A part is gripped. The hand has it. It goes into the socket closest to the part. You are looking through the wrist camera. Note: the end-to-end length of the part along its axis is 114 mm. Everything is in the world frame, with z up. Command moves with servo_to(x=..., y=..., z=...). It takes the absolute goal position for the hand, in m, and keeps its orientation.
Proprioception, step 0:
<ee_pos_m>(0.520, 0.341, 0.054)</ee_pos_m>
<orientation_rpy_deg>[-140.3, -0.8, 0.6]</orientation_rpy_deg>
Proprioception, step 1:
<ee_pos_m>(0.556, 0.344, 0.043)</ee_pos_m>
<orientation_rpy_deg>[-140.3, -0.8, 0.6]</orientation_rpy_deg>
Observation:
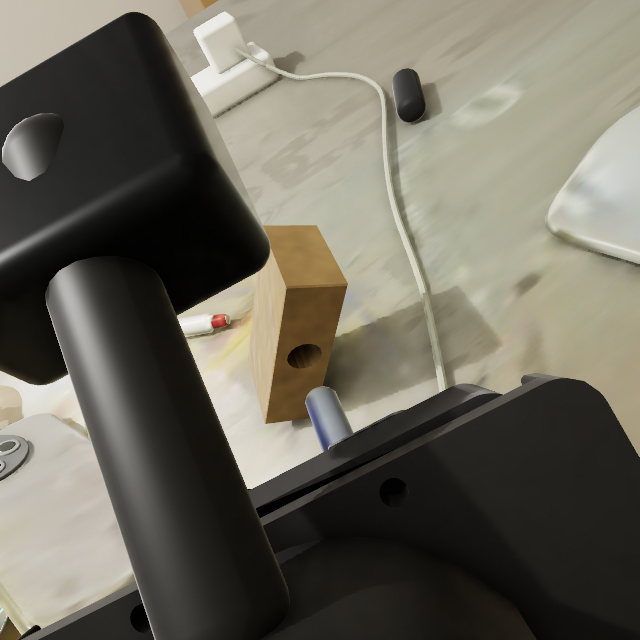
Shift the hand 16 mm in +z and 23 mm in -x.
servo_to(x=0.533, y=0.344, z=0.059)
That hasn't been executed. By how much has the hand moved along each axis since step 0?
(0.036, 0.003, -0.011)
